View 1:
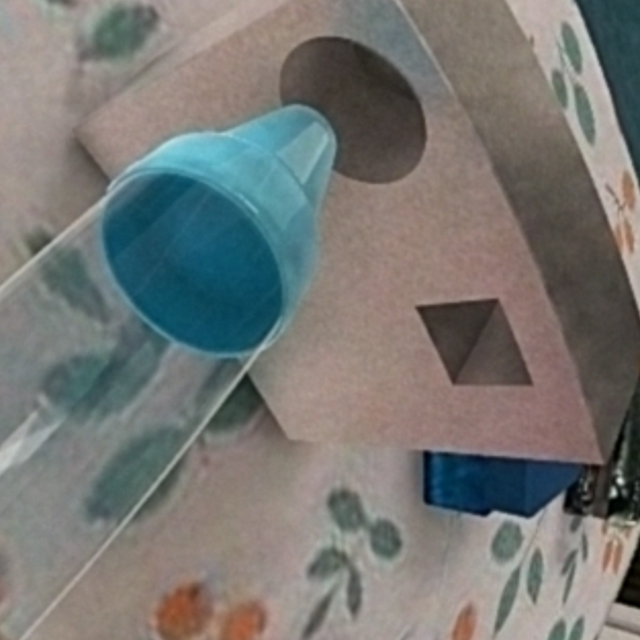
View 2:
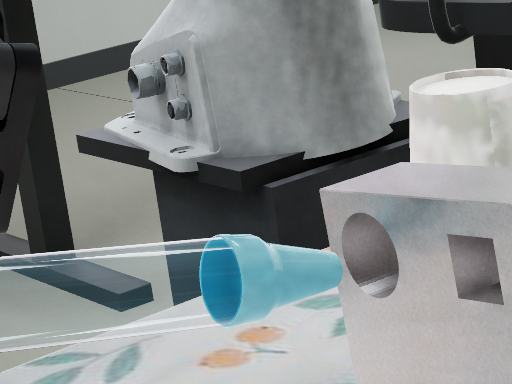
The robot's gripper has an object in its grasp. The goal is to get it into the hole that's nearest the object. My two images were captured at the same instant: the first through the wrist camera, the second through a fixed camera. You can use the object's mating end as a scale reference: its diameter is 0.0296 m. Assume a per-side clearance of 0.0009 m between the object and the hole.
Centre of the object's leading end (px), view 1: (305, 135)
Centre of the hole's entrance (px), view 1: (350, 112)
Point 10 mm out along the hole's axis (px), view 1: (328, 139)
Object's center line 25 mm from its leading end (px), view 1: (249, 199)
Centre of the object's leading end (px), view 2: (334, 269)
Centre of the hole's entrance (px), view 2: (369, 255)
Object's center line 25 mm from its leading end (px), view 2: (273, 275)
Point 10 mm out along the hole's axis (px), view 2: (347, 263)
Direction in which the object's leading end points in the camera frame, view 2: [0.87, -0.07, 0.50]
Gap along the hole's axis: 13 mm
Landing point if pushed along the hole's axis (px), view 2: (364, 258)
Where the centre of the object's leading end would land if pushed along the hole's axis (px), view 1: (336, 99)

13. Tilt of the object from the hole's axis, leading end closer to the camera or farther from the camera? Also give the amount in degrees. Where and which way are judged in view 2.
1° closer

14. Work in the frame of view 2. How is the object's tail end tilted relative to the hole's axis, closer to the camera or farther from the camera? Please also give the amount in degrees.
1° farther

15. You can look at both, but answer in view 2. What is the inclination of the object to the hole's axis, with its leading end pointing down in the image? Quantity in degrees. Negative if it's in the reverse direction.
+12

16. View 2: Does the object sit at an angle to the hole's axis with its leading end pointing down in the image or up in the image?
Down

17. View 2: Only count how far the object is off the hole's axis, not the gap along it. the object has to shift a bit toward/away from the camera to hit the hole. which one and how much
toward, 4 mm

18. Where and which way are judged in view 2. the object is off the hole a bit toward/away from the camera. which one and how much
away, 4 mm
